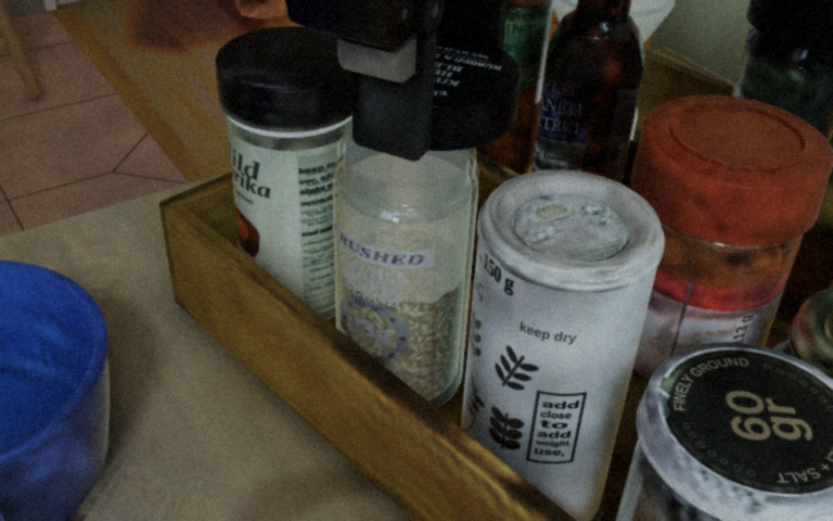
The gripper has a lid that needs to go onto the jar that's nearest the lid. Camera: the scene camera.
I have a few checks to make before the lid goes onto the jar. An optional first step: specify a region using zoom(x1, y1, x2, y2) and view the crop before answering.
zoom(250, 0, 630, 380)
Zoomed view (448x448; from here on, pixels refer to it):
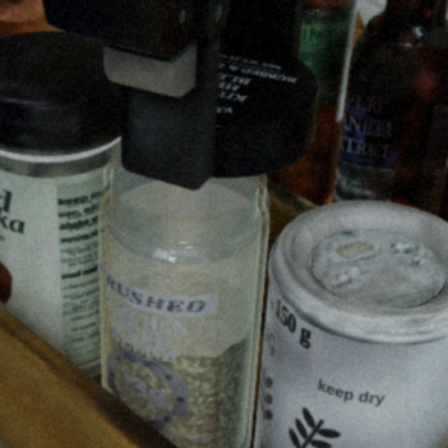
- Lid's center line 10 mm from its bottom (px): (220, 93)
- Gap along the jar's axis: 16 mm
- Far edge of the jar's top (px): (187, 135)

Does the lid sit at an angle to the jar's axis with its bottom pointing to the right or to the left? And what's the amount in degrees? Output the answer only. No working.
0°

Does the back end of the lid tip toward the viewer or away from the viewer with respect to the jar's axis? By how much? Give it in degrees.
0°
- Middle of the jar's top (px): (185, 175)
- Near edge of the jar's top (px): (182, 221)

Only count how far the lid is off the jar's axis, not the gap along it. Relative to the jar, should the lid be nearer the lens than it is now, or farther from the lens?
Farther
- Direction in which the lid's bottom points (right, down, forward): [-0.04, 0.79, 0.61]
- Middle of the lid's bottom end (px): (218, 128)
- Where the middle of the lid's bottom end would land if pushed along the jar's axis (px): (216, 183)
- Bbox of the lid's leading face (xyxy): [123, 85, 314, 178]
